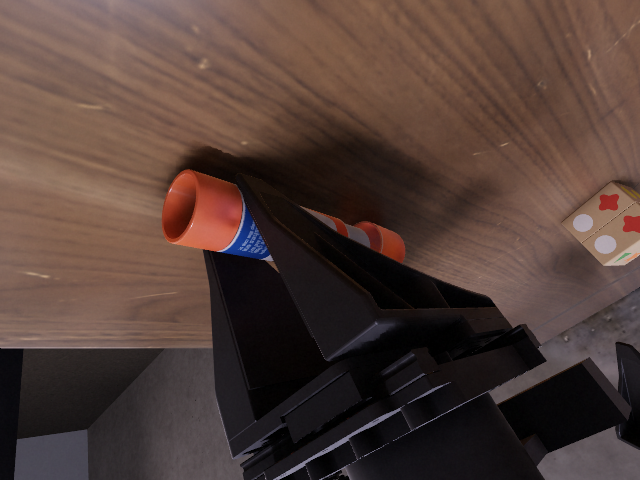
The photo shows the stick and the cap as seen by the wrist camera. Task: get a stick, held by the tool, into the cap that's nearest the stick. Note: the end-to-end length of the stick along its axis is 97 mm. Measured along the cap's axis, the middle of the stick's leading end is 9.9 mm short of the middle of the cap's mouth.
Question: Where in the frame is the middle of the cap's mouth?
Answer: (361,245)
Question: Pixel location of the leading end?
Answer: (351,249)
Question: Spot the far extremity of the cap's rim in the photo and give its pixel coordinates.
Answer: (344,240)
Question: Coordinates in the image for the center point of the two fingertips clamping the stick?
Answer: (231,201)
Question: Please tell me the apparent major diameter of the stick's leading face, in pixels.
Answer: 45 px
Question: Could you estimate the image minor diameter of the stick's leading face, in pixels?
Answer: 35 px
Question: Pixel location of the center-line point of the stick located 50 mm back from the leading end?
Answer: (280,231)
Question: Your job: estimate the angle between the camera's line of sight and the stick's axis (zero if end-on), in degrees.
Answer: 40°
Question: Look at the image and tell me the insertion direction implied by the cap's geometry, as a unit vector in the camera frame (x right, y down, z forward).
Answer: [0.67, 0.20, 0.71]
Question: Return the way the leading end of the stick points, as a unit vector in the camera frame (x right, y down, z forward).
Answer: [0.68, 0.18, 0.71]
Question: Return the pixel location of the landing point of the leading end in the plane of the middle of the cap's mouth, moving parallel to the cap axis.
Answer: (363,253)
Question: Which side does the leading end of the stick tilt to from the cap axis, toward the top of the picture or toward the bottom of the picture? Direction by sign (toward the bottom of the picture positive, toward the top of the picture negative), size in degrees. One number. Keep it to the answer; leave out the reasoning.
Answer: -1
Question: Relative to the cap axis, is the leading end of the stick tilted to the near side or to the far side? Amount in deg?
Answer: 0°
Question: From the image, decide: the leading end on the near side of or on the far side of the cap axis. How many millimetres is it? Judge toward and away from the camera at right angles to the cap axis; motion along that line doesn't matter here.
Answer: Near side, 3 mm
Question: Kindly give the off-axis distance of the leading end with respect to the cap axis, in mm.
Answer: 5 mm
